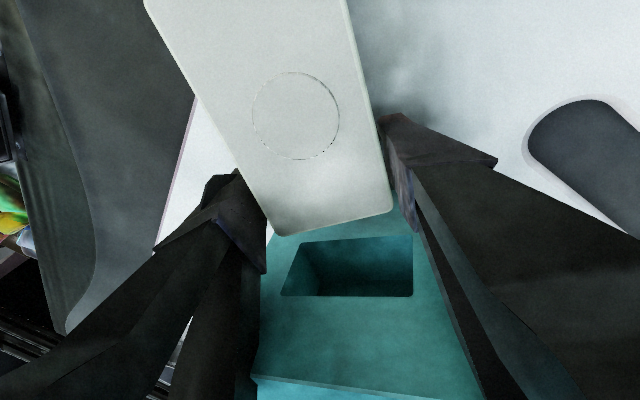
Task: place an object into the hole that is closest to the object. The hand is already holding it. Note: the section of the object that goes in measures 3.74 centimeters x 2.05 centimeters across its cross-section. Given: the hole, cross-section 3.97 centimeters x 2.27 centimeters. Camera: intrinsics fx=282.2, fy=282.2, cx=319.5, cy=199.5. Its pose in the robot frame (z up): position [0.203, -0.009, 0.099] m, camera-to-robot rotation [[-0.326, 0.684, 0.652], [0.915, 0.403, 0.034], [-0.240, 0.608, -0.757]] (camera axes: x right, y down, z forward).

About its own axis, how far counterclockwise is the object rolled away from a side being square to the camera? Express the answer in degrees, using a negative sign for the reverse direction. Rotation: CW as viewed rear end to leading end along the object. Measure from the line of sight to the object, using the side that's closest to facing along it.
-14.4
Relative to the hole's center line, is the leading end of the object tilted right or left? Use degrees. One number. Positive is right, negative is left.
0.6
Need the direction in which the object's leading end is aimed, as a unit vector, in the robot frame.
[0.76, 0.65, 0.01]
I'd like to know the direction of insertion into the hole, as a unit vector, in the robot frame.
[0.77, 0.64, 0.00]
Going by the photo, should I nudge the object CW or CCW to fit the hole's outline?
Nudge it 10.5° CW.
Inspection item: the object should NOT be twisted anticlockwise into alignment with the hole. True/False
True
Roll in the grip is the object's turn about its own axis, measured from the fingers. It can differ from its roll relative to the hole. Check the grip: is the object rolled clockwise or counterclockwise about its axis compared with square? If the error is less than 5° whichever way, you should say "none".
none
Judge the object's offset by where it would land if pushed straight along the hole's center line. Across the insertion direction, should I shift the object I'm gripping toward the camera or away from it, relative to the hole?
I should shift it toward the camera.
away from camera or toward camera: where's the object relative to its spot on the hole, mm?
away from camera, 13 mm
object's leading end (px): (334, 206)
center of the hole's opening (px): (346, 264)
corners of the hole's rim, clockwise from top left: (300, 242), (412, 234), (413, 297), (278, 296)
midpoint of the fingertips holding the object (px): (319, 151)
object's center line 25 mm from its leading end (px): (306, 137)
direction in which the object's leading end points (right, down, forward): [0.34, 0.79, 0.51]
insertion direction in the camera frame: [0.33, 0.78, 0.52]
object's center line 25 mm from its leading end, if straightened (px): (307, 137)
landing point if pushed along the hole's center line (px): (345, 234)
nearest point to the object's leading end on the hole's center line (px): (333, 235)
